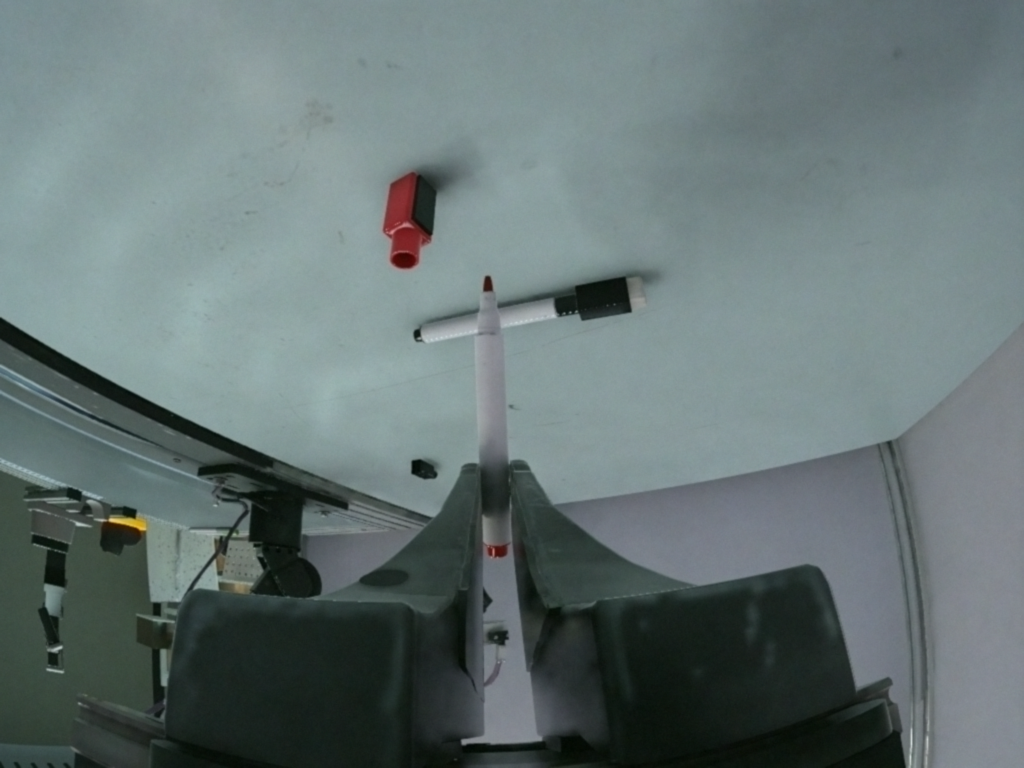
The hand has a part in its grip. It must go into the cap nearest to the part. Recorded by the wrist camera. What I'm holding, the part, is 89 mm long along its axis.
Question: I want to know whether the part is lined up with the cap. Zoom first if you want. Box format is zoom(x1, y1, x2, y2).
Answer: zoom(300, 150, 570, 420)
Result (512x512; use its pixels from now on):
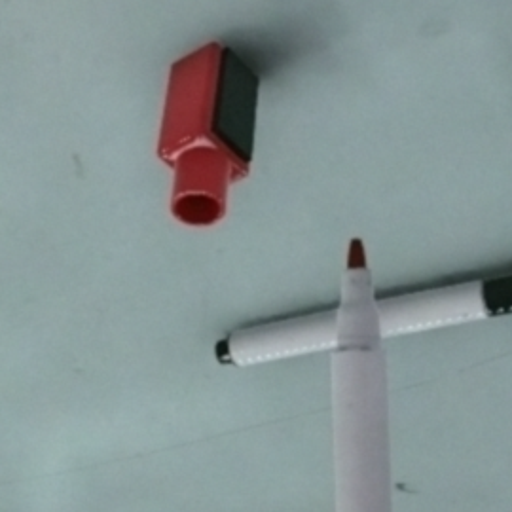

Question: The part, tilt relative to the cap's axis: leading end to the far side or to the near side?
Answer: near side

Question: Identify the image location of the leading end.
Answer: (356, 238)

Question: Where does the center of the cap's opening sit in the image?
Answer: (197, 209)

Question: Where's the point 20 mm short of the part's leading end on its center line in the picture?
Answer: (359, 361)

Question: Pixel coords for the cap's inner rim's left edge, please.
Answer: (174, 208)

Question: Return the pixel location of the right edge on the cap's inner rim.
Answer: (221, 209)

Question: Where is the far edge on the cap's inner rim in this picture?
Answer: (198, 224)

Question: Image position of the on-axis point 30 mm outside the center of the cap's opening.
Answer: (182, 369)

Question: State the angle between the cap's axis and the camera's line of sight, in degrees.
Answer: 50°

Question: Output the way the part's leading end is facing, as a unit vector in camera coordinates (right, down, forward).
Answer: [-0.03, -1.00, -0.08]

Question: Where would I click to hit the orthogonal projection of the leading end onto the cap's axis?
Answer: (196, 226)

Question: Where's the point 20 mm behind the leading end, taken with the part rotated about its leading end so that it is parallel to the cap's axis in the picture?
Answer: (358, 342)

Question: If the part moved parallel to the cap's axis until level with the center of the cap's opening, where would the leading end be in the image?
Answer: (355, 220)
